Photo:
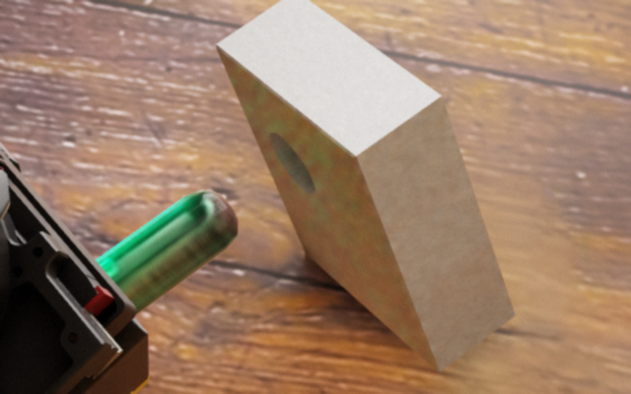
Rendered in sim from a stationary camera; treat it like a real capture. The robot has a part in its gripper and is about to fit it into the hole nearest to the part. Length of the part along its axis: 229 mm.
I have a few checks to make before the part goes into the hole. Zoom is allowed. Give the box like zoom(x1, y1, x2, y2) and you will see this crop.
zoom(100, 50, 370, 320)
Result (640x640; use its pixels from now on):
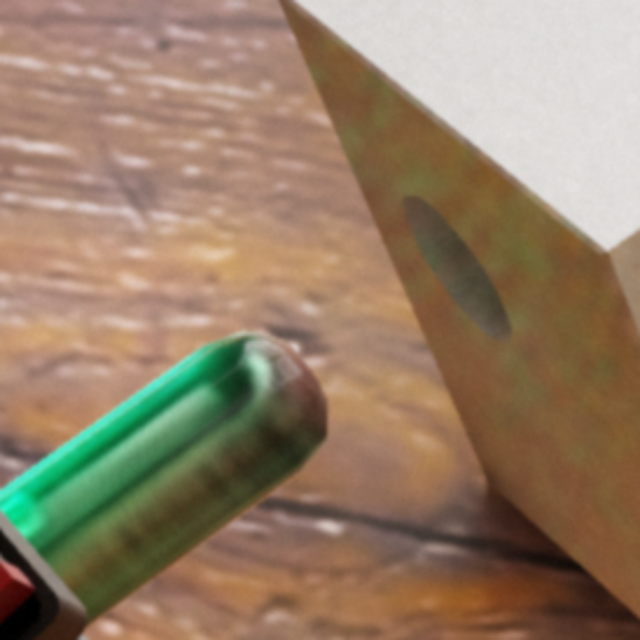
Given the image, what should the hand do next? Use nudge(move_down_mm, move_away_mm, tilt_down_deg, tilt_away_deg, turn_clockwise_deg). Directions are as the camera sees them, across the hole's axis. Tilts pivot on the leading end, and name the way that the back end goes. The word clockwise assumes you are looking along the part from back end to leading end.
nudge(0.5, -0.5, -1, 1, 0)
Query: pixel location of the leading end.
(305,370)
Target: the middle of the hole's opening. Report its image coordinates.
(457,269)
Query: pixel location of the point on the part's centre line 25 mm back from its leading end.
(133,494)
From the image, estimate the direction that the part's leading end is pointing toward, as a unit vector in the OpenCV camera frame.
[0.78, -0.57, 0.26]
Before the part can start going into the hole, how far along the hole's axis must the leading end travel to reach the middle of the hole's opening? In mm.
22 mm
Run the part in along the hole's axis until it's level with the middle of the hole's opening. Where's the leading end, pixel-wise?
(454,266)
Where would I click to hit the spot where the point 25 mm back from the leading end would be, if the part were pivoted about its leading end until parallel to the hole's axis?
(131,492)
